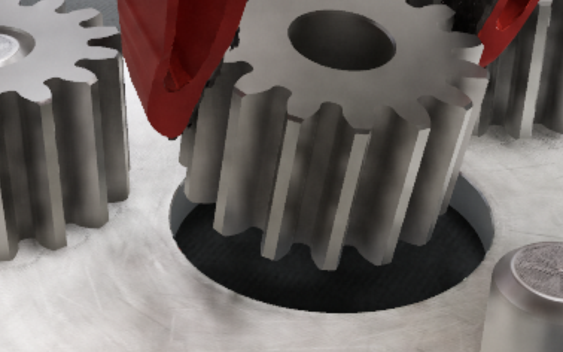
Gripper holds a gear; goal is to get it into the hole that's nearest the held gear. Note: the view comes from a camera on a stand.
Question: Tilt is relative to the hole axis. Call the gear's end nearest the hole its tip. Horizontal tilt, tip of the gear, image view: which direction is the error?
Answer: Left

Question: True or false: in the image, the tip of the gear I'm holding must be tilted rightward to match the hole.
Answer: True

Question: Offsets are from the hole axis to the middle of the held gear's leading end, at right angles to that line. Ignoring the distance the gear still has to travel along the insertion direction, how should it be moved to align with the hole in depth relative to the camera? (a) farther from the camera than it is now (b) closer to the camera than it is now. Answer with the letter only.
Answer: b

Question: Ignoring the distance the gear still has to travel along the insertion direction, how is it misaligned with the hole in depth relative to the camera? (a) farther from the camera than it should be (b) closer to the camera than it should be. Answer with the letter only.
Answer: a

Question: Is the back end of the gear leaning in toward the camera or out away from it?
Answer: toward

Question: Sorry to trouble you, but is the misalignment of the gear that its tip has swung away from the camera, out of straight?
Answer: Yes

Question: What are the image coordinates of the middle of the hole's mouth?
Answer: (329, 211)

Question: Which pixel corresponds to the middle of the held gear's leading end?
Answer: (312, 176)

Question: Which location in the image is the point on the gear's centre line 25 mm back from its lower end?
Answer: (341, 42)

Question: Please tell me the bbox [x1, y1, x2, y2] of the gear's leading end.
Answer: [180, 97, 445, 272]

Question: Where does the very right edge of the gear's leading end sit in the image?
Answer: (446, 196)

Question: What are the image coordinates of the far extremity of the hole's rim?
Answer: (331, 132)

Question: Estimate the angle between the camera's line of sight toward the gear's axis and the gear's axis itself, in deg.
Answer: 51°

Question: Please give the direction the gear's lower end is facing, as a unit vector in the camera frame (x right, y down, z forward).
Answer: [-0.09, 0.74, 0.66]

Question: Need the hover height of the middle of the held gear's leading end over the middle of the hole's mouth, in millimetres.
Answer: 5.5 mm

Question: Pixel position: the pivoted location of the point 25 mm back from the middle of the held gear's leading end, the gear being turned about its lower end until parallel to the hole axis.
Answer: (318, 30)

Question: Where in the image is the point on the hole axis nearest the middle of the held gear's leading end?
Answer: (330, 182)
